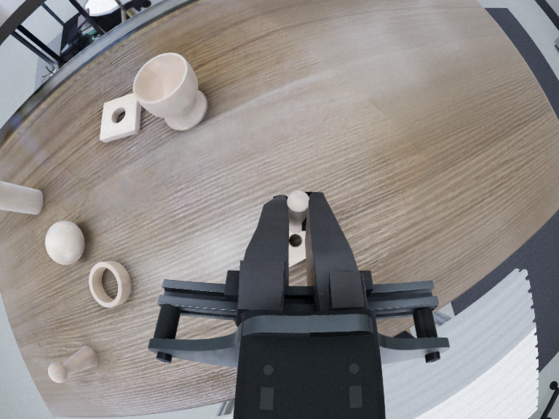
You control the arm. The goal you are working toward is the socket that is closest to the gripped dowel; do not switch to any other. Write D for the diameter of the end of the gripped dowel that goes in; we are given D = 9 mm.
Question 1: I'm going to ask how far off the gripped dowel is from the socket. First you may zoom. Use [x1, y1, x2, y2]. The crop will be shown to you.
[250, 170, 350, 270]
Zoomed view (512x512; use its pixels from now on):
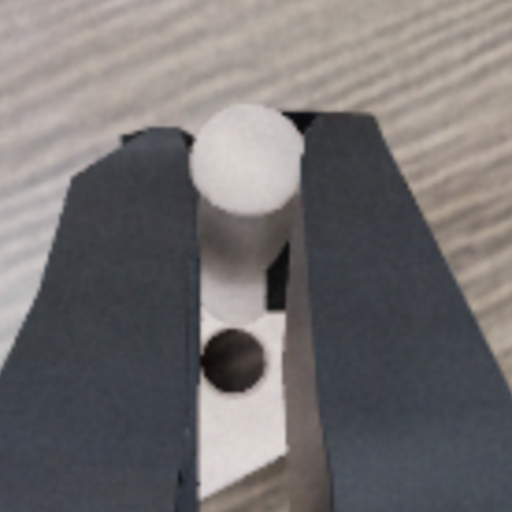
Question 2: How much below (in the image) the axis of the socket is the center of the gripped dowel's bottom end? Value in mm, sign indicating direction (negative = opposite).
-9
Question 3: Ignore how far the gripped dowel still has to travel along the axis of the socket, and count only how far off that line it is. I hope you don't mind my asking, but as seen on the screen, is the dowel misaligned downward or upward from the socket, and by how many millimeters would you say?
Upward, 9 mm
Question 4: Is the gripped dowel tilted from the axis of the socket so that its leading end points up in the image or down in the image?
Down
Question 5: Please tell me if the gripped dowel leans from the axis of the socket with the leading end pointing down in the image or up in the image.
Down
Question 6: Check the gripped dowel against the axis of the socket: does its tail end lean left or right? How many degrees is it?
0°
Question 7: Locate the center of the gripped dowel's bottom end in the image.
x=237, y=286
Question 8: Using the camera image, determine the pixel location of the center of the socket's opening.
x=234, y=361
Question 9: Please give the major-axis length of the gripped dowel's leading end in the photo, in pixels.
80 px
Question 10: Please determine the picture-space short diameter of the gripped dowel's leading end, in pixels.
79 px
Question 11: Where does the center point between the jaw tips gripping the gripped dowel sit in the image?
x=244, y=226
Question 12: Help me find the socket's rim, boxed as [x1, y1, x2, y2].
[197, 325, 270, 398]
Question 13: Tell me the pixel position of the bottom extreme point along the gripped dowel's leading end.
x=237, y=326
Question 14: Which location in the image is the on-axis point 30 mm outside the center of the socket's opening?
x=236, y=364
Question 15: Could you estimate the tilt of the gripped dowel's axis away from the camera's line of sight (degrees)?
12°
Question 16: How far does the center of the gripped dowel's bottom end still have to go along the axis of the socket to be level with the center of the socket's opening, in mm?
Unclear when looking along the axis: probably 21 to 41 mm. A side view would settle it.
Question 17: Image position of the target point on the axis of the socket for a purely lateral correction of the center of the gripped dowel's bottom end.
x=236, y=364
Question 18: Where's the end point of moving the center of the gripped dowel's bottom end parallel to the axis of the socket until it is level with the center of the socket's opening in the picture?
x=234, y=298
